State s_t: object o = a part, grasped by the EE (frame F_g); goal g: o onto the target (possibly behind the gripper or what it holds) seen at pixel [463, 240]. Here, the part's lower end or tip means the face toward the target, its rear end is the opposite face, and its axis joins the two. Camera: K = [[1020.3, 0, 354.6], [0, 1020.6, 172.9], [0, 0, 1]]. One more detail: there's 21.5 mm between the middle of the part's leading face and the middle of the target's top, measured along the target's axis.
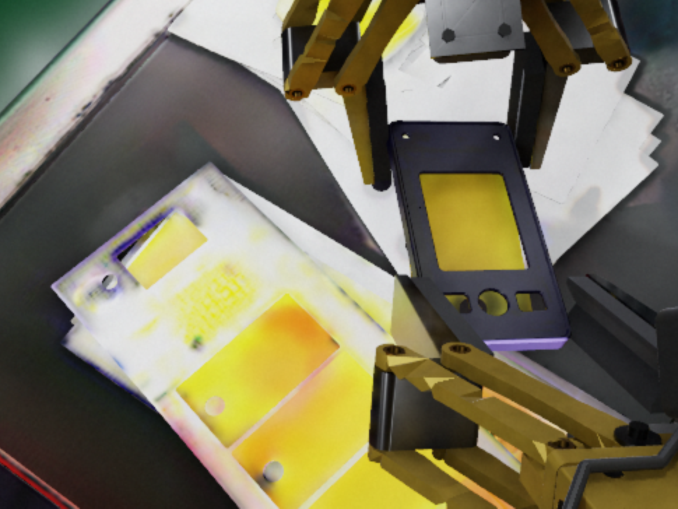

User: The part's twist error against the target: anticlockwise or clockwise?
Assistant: The twist error is anticlockwise.
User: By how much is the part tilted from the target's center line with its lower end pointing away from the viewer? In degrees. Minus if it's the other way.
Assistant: -11
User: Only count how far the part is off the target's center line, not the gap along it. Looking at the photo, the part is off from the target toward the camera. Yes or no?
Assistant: Yes
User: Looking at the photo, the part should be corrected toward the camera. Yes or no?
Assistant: No
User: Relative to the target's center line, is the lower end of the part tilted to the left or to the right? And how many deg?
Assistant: Left, 13°
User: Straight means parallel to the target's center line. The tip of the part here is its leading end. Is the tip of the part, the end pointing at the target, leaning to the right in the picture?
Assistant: No
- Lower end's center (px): x=470, y=232
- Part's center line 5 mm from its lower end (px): x=473, y=224
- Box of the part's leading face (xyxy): [382, 129, 570, 354]
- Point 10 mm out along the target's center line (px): x=463, y=229
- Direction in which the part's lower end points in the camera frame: [-0.17, 0.64, 0.75]
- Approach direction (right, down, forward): [0.07, 0.51, 0.86]
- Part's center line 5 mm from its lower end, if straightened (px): x=470, y=225
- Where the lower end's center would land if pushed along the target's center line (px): x=468, y=256
